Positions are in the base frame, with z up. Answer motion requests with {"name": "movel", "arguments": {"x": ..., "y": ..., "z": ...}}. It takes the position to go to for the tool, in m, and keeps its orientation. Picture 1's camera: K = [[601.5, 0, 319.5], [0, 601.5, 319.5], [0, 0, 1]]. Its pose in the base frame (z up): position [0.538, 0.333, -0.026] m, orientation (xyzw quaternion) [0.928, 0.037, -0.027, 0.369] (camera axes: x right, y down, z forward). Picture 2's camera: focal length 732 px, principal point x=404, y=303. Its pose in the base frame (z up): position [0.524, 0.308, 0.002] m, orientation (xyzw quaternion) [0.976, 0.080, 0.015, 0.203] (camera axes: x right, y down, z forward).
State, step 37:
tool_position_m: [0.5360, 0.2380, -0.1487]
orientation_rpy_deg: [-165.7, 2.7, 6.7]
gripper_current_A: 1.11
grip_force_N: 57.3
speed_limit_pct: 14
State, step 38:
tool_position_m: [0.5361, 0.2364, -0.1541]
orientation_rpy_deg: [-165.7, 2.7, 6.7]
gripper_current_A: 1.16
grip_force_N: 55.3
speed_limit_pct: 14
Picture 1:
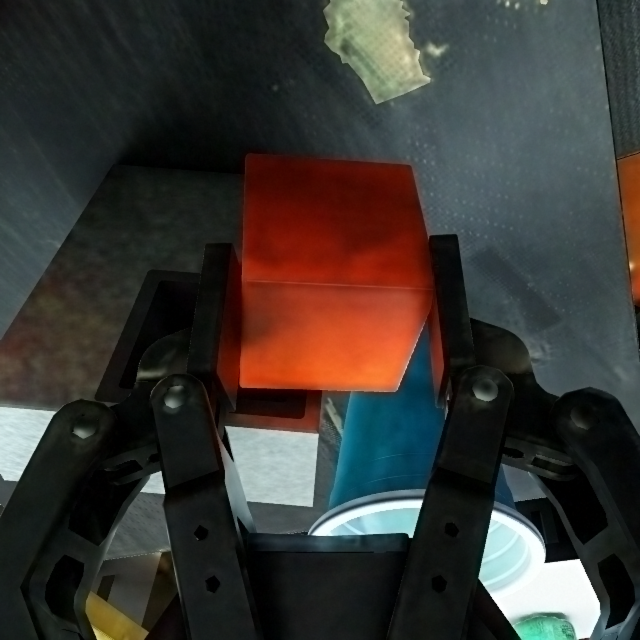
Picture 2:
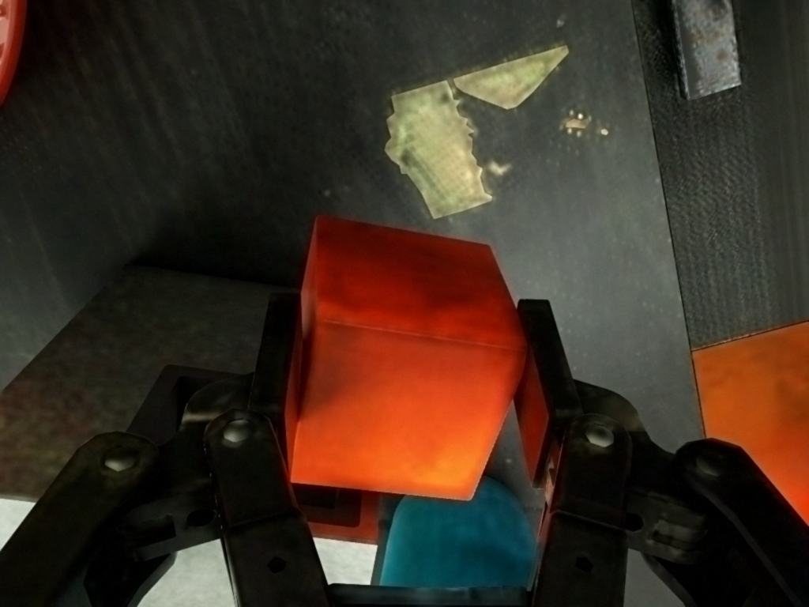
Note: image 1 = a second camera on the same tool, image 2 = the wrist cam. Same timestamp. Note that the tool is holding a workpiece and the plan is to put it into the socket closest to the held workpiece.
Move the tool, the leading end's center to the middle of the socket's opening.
{"name": "movel", "arguments": {"x": 0.5040, "y": 0.2274, "z": -0.1558}}
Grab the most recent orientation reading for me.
[-165.7, 2.7, 6.7]
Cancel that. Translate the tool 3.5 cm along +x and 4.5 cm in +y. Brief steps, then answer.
Now at [0.5361, 0.2364, -0.1541]
Move by [0.0350, 0.0450, 0.0000]
x: 0.5361 + 0.0350 = 0.5711
y: 0.2364 + 0.0450 = 0.2814
z: -0.1541 + 0.0000 = -0.1541
Answer: {"name": "movel", "arguments": {"x": 0.5711, "y": 0.2814, "z": -0.1541}}
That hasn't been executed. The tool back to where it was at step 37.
{"name": "movel", "arguments": {"x": 0.5360, "y": 0.2380, "z": -0.1487}}
